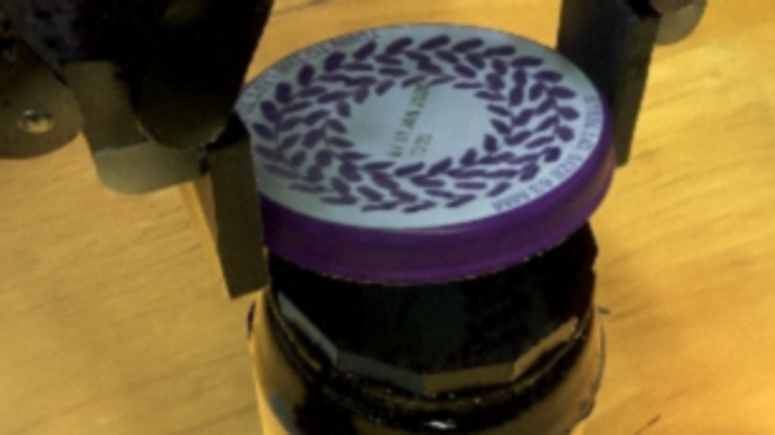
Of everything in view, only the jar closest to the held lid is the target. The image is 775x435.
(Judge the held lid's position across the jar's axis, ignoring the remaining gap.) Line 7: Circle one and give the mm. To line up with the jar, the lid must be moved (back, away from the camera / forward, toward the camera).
Forward, toward the camera, 3.8 mm
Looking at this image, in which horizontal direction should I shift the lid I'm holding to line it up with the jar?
To the right.
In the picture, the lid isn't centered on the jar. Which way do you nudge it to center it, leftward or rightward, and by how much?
Rightward, 2.9 mm
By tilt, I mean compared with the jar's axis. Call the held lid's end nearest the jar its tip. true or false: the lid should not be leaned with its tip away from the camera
false
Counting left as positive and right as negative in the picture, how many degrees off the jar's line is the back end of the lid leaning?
8°
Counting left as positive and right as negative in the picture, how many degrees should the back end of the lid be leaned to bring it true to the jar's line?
-8°
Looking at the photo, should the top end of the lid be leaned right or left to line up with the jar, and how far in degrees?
Right, 8°
